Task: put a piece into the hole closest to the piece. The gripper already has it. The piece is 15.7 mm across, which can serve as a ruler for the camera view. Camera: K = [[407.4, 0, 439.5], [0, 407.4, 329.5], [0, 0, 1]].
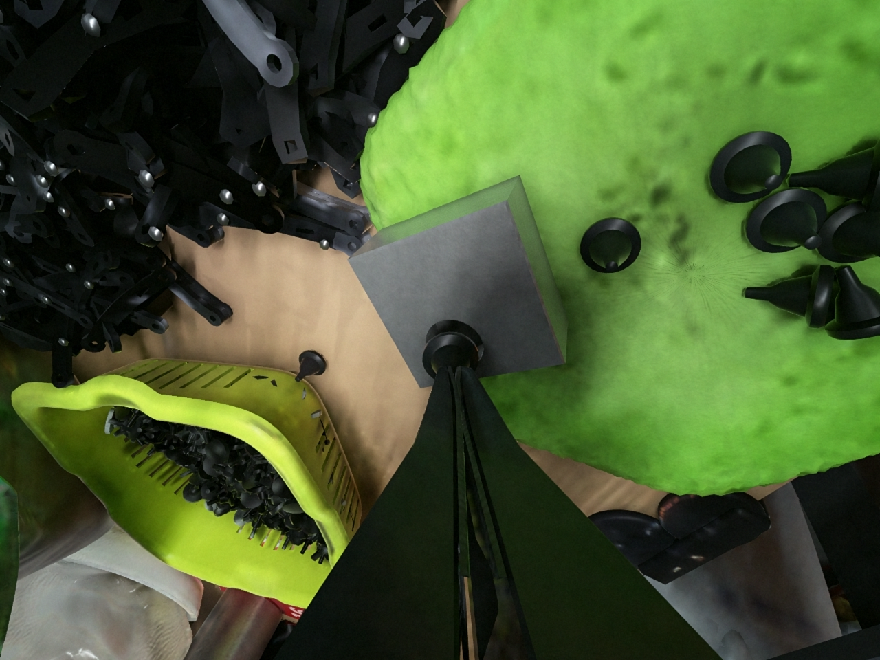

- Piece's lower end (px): [450, 354]
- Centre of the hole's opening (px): [454, 344]
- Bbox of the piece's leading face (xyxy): [422, 330, 478, 378]
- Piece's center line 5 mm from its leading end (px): [450, 364]
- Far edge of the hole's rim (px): [445, 365]
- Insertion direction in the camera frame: [0.28, -0.54, 0.79]
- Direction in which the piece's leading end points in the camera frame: [0.00, -0.45, 0.89]
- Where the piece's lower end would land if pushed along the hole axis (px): [454, 345]

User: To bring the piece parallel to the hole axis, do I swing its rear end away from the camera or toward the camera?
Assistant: Away

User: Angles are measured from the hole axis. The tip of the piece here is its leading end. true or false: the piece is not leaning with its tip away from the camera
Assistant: false
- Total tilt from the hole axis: 18°
